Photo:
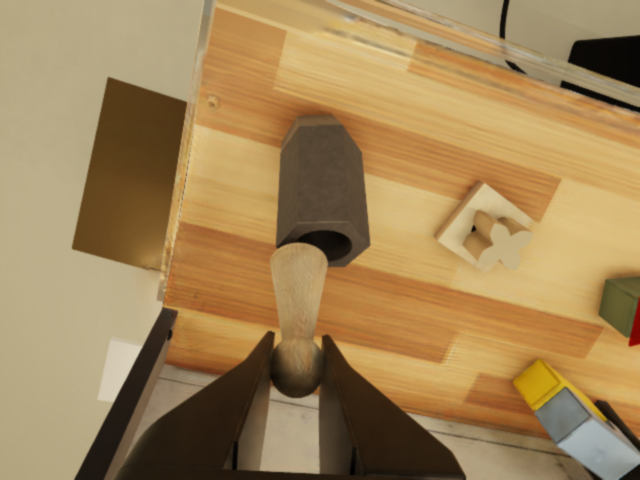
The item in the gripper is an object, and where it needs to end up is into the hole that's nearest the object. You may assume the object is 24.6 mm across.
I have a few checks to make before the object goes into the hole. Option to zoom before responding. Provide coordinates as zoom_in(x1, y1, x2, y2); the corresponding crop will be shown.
zoom_in(130, 220, 390, 480)
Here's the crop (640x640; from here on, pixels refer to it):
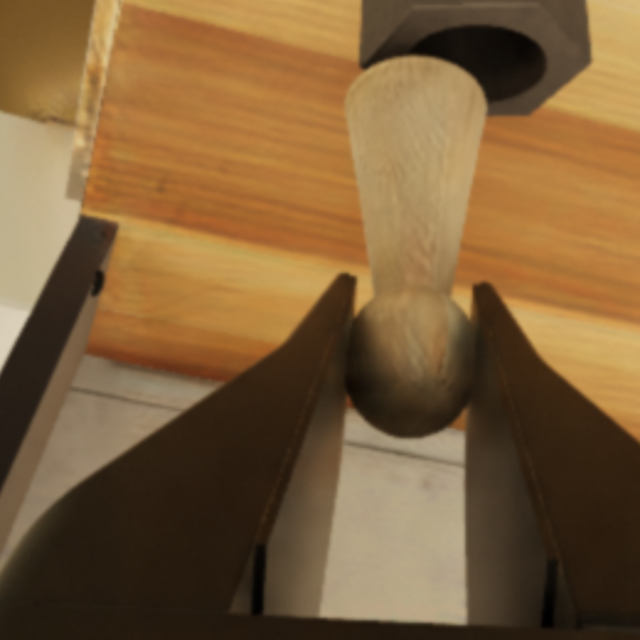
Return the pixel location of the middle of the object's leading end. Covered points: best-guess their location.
[416, 105]
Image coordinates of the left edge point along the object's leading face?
[345, 106]
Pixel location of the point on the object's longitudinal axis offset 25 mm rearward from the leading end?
[413, 217]
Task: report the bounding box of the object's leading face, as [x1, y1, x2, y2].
[345, 53, 485, 153]
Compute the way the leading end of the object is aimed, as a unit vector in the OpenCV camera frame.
[-0.02, -0.67, 0.74]
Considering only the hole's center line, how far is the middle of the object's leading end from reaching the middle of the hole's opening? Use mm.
6 mm
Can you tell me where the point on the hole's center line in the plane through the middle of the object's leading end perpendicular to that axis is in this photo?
[476, 97]
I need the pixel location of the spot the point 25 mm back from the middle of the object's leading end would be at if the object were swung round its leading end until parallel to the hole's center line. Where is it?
[414, 237]
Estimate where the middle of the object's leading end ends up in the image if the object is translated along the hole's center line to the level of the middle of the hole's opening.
[416, 74]
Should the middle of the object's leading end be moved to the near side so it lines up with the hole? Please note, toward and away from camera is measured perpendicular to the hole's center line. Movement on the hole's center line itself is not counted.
yes
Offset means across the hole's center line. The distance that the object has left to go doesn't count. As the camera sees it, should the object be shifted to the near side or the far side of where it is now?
the near side
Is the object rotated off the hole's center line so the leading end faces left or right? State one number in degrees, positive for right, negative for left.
0
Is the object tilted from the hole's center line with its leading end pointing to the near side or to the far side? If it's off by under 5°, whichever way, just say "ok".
far side
